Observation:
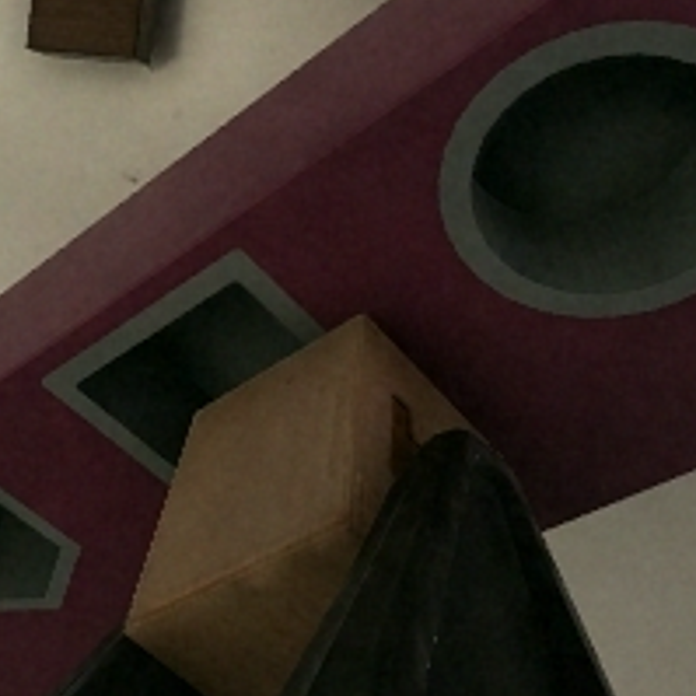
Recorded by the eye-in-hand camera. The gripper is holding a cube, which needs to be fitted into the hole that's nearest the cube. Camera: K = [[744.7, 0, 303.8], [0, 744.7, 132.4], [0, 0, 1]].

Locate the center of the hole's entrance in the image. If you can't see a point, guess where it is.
(229, 404)
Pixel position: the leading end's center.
(346, 433)
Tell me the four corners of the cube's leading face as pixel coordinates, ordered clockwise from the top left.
(193, 411), (363, 308), (503, 455), (331, 536)
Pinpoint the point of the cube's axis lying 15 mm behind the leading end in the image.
(337, 531)
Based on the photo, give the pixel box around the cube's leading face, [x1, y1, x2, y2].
[193, 308, 503, 536]
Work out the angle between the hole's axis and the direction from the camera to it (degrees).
48.5
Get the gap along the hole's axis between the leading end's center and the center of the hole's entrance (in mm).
2
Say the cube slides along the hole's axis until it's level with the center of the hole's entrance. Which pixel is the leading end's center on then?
(346, 423)
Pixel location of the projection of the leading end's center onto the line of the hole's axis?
(227, 414)
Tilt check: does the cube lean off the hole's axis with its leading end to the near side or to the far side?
Far side
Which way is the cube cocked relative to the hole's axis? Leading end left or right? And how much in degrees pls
2.4° right
